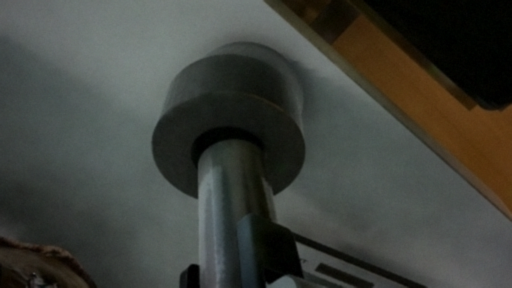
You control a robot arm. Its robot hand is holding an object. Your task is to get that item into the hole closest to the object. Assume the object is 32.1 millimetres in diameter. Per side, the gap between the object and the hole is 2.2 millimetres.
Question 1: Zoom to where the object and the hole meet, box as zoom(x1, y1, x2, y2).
zoom(160, 90, 300, 230)
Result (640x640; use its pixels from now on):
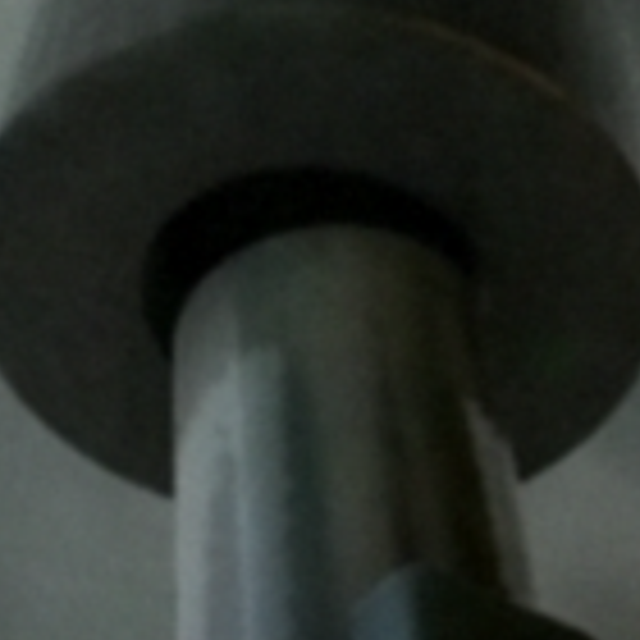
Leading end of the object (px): x=330, y=339
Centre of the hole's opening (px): x=314, y=303
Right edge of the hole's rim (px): x=486, y=316
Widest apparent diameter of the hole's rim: 348 px
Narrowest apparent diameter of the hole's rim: 255 px
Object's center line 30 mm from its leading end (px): x=355, y=567
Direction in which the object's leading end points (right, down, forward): [-0.12, -0.66, 0.74]
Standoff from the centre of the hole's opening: 0.39 cm
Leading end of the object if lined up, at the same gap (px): x=312, y=328
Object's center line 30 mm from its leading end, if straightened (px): x=314, y=567
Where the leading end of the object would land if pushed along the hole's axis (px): x=332, y=313

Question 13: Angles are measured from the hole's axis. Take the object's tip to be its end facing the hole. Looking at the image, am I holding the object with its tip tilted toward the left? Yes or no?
Yes

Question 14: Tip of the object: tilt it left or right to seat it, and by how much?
Right by 7°

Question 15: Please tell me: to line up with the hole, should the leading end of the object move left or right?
Left

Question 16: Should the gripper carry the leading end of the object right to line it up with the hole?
No

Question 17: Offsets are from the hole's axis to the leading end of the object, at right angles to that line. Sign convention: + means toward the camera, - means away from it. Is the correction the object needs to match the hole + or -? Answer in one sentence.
The correction is +.

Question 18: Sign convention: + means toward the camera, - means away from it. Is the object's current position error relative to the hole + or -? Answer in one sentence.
The error is -.

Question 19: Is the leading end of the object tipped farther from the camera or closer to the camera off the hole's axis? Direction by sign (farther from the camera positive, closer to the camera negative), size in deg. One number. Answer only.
0
